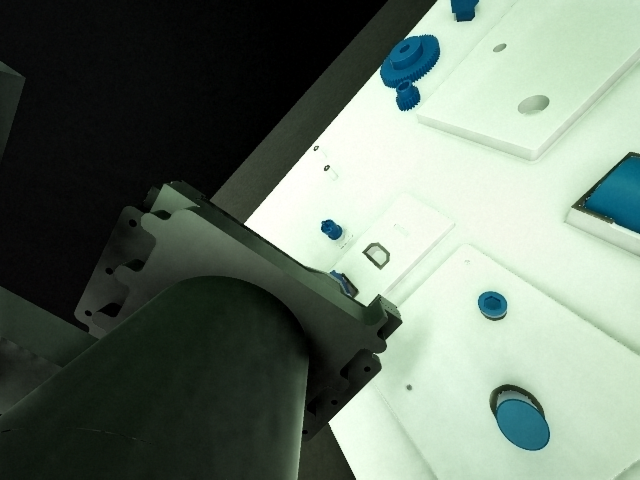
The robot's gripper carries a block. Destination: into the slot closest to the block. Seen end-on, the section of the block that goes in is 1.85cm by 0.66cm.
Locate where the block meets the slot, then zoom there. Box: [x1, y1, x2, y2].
[290, 240, 390, 340]
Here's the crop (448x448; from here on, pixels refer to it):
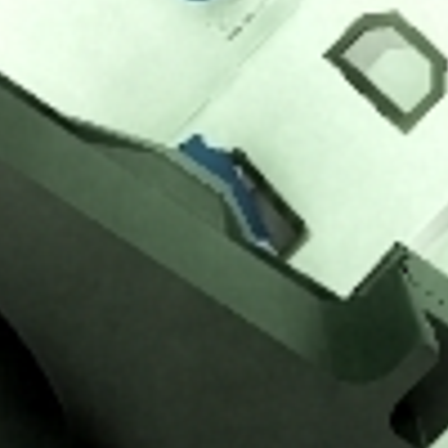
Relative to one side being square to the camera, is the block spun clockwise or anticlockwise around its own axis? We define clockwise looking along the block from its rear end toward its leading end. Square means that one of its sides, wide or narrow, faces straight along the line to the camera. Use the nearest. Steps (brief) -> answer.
Across its leading end, its midline runs from [212, 158] to [258, 249]
Square to the camera, that would run from [236, 151] to [233, 255]
So it's rolled about 32° anticlockwise
Answer: Anticlockwise
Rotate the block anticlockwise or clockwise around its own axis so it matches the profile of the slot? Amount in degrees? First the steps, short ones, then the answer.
Across its leading end, its midline runs from [212, 158] to [258, 249]
Matched to the slot, that would run from [203, 167] to [268, 240]
So it's rolled about 16° clockwise
Answer: Anticlockwise, 16°
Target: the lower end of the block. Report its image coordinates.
[235, 203]
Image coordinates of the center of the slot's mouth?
[251, 211]
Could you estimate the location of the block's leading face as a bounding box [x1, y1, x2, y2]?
[199, 149, 272, 258]
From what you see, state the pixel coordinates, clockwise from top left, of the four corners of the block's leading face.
[199, 168], [226, 149], [272, 240], [244, 258]
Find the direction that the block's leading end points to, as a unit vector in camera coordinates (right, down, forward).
[0.57, 0.17, 0.80]
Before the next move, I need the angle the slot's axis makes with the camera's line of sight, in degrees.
31°
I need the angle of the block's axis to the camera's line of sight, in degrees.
30°
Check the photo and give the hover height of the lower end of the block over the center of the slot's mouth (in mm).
6.4 mm
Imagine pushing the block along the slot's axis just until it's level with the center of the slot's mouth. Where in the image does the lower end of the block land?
[251, 211]
